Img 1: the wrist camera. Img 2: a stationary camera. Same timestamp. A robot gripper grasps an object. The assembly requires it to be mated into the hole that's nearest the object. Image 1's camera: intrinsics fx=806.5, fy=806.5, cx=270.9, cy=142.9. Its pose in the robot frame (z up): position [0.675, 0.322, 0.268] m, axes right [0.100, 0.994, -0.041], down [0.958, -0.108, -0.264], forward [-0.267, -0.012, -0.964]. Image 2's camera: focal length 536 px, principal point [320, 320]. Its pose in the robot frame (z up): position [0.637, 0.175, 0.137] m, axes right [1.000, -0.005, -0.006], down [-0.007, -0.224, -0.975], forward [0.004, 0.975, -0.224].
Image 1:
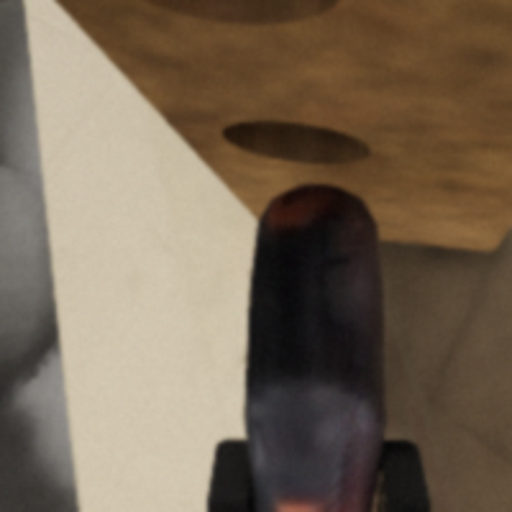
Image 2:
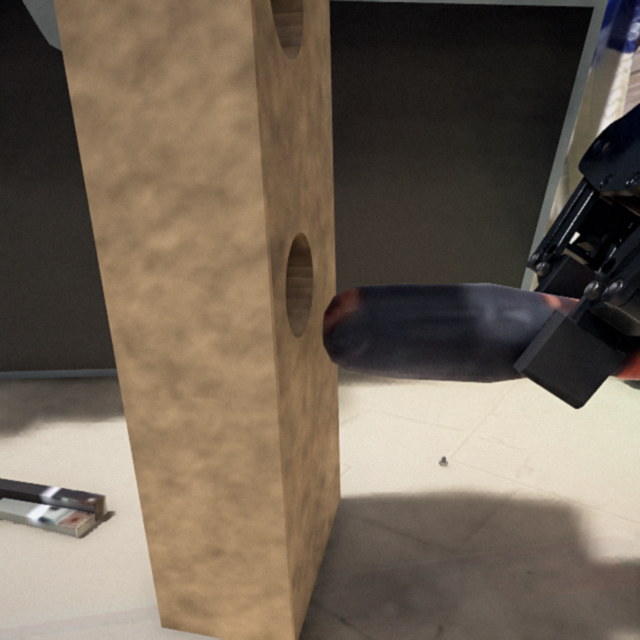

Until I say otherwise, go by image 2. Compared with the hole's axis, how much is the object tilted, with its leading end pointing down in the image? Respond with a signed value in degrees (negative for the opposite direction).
1
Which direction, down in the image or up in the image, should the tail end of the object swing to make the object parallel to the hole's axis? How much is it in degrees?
Down, 1°
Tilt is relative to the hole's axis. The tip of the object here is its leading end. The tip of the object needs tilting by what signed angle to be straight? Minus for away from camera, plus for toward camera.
-7°
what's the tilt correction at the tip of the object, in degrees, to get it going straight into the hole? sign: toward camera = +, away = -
-7°
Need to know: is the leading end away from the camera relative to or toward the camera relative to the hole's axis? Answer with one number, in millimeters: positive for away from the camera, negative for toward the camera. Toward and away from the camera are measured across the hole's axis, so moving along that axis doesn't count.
7.6
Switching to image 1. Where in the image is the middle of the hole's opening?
[296, 144]
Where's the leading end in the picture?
[316, 186]
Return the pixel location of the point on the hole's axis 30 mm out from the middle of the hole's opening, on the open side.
[276, 294]
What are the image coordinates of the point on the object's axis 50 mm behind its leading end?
[318, 433]
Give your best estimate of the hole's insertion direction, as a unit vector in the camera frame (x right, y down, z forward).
[0.13, -0.96, 0.26]
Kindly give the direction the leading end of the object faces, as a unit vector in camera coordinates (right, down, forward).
[0.01, -0.97, 0.26]
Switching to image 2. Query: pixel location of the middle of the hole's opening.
[300, 285]
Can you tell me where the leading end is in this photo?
[322, 329]
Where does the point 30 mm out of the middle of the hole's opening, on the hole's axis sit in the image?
[407, 288]
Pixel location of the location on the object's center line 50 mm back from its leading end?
[497, 333]
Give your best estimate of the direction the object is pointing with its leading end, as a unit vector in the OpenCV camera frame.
[-0.99, -0.02, 0.10]
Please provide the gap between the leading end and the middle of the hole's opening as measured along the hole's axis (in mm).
5.2 mm
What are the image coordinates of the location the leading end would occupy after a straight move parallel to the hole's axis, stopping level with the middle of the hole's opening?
[305, 328]
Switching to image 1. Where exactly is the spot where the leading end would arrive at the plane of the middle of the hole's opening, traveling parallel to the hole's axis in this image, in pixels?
[319, 163]
